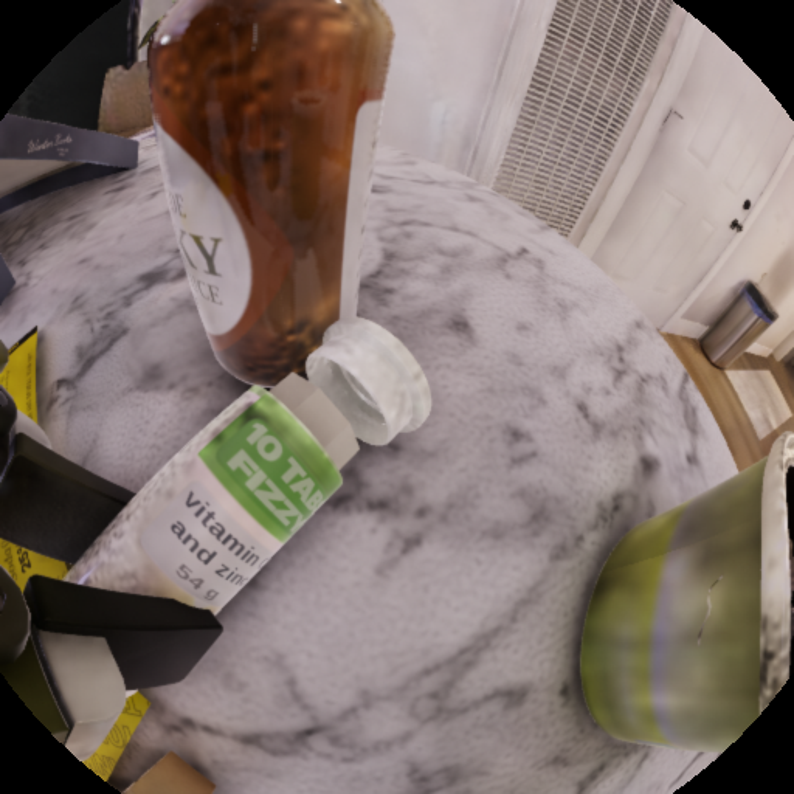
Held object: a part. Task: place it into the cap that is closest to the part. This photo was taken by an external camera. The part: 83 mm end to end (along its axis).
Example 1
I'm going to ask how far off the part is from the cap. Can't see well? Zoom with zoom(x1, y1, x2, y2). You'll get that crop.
zoom(20, 260, 450, 690)
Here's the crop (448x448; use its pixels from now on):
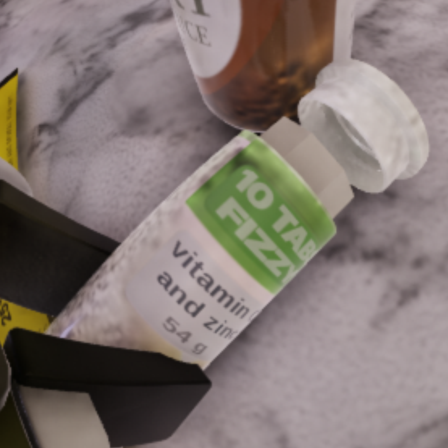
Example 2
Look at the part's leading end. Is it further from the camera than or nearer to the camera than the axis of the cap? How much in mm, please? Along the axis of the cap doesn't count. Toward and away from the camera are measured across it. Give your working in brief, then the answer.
Leading end at [314, 160], cap at [338, 148]
Gap along the axis ≈ 7.0 mm
Pushed straight in, it lands at [336, 140]
Its miss has a component of 3.2 px nearer to the camera
Scale that way ≈ 1.67 px/mm
Offset = 3.2 / 1.67 = 1.9 mm
Answer: 1.9 mm nearer
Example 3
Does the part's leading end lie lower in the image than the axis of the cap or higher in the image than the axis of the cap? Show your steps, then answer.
Leading end at [314, 160], cap at [338, 148]
Gap along the axis ≈ 7.0 mm
Pushed straight in, it lands at [336, 140]
Its miss has a component of 7.8 px toward the top of the picture
Scale that way ≈ 4.37 px/mm
Offset = 7.8 / 4.37 = 1.8 mm
Answer: higher
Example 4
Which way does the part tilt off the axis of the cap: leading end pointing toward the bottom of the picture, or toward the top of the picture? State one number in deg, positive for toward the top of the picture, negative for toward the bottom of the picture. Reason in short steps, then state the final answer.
Leading end at [314, 160]
50 mm back along its center line: [148, 319]
If it were straight, that would be at [146, 318]
The difference has a component of 2.2 px toward the bottom of the picture
At about 5.08 px/mm, that's 2.2 / 5.08 = 0.4 mm
Its rear end leans asin(0.4 / 50) = 0° that way
Answer: 0
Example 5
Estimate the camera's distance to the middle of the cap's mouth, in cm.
8.1 cm
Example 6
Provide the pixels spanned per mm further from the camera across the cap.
1.6
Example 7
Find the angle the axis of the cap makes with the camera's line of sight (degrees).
68
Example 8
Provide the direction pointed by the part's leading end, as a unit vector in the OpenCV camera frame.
[0.62, -0.62, 0.48]
